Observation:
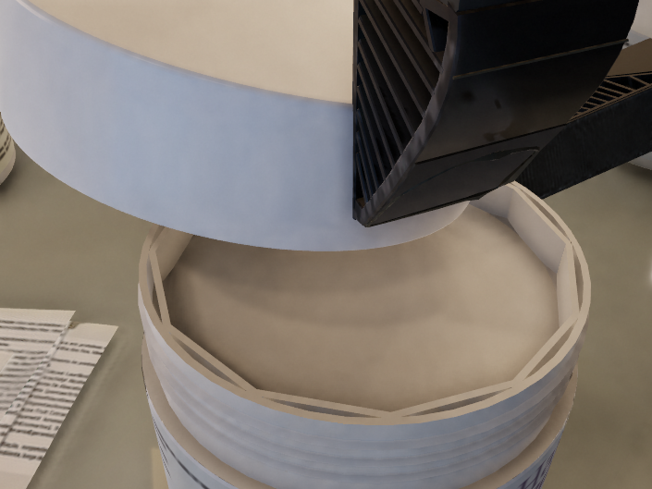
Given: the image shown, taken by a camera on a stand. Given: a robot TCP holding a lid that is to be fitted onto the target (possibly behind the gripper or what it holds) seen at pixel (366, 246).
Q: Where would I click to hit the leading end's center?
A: (255, 121)

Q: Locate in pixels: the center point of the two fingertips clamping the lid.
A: (307, 171)

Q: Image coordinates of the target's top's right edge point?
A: (581, 246)

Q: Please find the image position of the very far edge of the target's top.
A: (354, 138)

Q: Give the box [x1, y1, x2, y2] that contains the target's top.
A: [140, 139, 591, 424]

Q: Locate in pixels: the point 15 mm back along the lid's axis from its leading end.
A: (266, 56)

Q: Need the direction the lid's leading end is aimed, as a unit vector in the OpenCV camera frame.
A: [-0.24, 0.81, 0.54]

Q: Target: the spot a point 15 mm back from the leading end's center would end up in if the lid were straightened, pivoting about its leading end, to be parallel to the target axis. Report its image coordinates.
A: (251, 56)

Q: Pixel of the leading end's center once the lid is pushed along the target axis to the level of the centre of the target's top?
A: (259, 188)

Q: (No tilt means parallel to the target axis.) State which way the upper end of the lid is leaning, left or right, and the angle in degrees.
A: Right, 12 degrees

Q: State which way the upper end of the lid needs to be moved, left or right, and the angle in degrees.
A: Left, 12 degrees

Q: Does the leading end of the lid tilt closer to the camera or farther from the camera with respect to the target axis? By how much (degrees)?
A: 5° closer

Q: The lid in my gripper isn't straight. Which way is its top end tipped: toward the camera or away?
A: Away from the camera.

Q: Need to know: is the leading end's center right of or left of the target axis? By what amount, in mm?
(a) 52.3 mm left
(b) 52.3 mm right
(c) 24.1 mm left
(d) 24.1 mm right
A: c

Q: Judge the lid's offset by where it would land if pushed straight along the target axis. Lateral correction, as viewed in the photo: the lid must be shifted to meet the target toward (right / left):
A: Right

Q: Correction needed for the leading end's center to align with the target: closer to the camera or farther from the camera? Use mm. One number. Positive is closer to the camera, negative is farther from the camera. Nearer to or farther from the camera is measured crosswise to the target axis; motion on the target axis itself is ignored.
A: +22.6

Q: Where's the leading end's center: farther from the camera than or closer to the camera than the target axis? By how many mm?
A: 22.6 mm farther
